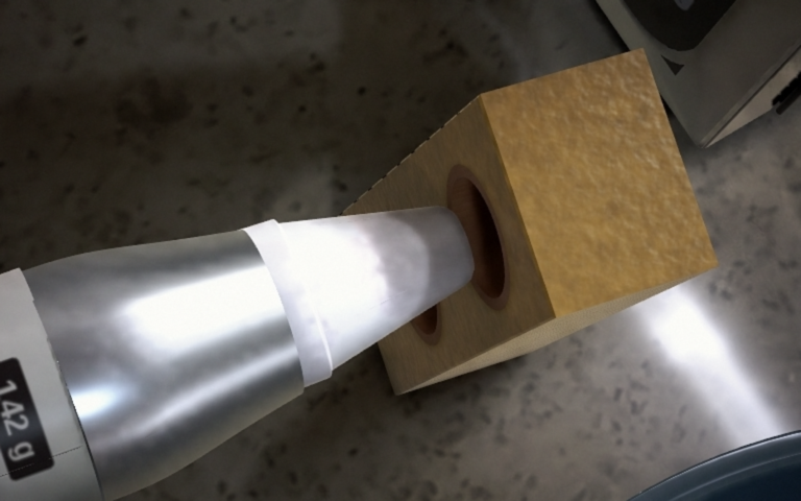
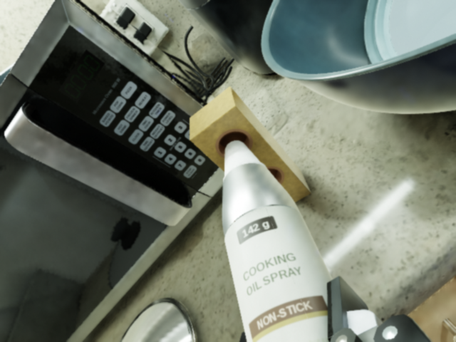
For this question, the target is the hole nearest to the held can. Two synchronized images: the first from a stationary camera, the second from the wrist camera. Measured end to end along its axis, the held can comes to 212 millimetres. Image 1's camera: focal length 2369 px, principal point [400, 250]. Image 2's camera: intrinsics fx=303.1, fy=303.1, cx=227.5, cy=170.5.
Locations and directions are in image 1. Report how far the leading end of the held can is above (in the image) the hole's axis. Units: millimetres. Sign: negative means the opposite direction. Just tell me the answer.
0.1

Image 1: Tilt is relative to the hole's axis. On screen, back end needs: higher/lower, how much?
Higher, 2.5°

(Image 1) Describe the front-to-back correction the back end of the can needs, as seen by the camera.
Leaning toward the camera

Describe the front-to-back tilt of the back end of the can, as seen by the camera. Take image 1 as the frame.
Leaning away from the camera
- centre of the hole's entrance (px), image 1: [477, 237]
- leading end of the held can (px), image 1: [463, 241]
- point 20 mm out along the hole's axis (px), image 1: [394, 263]
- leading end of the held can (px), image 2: [234, 147]
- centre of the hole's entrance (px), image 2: [234, 144]
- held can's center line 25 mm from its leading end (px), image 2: [241, 165]
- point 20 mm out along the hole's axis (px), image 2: [237, 158]
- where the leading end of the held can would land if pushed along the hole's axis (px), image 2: [234, 145]
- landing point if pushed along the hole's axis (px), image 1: [477, 237]
